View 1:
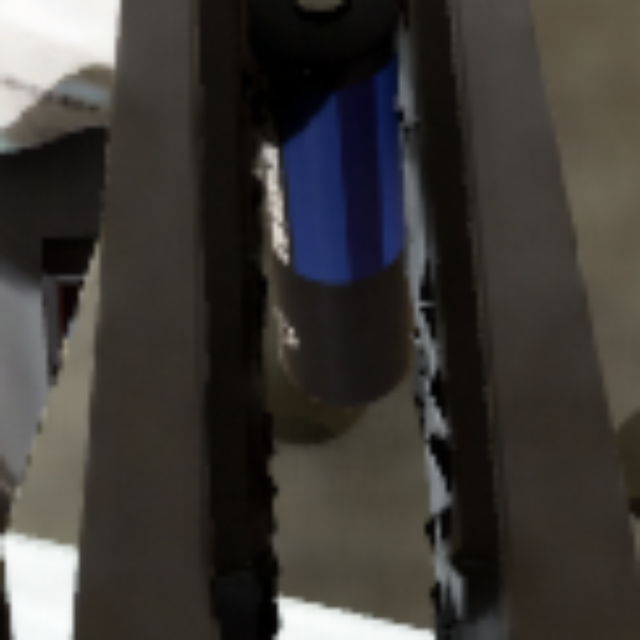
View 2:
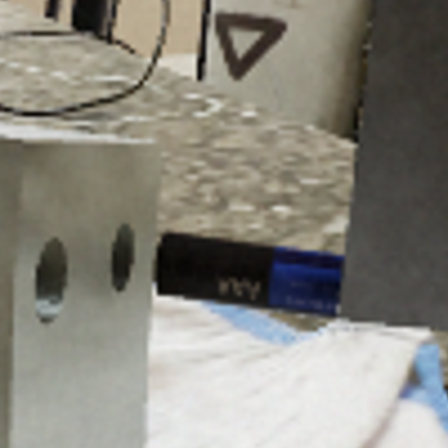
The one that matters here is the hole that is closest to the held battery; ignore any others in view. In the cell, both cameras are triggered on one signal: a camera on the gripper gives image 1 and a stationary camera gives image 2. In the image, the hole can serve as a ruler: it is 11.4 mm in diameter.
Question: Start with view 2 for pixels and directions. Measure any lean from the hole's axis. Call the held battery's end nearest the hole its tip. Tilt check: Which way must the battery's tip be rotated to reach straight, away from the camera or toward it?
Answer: The tip must be rotated 7° away from the camera.
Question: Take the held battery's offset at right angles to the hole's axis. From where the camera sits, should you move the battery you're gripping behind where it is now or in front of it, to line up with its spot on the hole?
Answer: Behind
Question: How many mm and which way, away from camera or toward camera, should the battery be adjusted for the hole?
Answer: 3.6 mm away from the camera.
